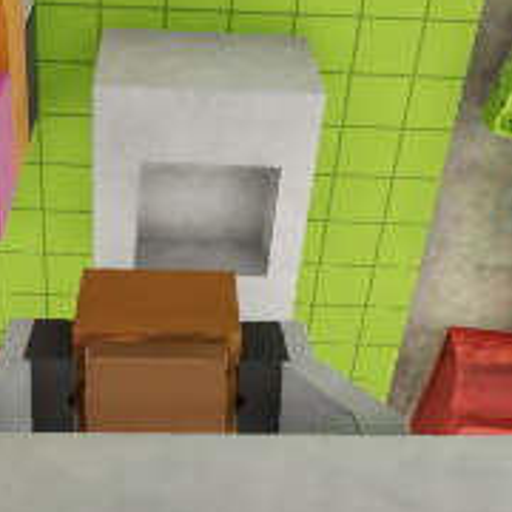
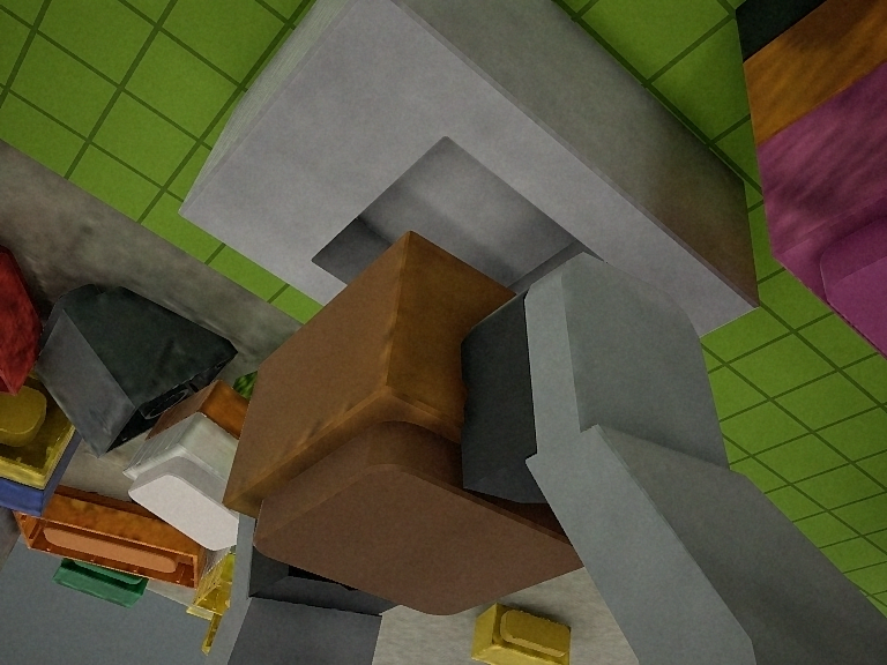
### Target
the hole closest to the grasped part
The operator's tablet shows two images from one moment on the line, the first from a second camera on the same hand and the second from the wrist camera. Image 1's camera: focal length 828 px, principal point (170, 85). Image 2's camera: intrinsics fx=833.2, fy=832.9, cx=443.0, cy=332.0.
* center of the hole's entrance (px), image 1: (204, 221)
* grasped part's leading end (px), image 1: (158, 329)
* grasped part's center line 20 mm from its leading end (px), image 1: (155, 399)
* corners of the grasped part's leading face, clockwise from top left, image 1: (82, 266), (235, 270), (228, 386), (86, 383)
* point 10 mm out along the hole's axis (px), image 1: (205, 248)
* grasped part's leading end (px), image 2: (439, 363)
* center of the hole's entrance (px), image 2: (459, 266)
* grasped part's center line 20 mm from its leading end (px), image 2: (422, 519)
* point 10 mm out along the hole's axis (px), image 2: (449, 314)
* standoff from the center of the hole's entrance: 29 mm
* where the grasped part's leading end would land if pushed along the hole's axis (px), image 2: (471, 205)
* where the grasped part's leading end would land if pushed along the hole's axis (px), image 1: (160, 241)
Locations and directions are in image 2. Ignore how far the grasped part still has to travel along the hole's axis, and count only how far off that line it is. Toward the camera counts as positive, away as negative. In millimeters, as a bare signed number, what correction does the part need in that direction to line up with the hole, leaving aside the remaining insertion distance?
-12
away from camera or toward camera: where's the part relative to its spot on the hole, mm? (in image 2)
toward camera, 12 mm
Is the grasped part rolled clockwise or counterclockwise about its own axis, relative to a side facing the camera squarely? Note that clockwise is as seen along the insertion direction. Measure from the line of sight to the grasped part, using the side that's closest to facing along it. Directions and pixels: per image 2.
clockwise
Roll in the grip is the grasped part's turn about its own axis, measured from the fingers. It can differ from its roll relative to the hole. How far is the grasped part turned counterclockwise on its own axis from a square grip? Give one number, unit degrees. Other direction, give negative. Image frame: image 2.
0
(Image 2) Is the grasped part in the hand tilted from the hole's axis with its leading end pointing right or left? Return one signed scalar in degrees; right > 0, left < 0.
-4
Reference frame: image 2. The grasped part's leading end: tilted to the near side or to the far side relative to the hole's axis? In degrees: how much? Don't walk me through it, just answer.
near side, 2 degrees
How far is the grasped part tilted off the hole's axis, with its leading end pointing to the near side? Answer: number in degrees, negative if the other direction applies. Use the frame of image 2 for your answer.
+2
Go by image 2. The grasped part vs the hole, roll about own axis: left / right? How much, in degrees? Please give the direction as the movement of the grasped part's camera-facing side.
left, 1 degree
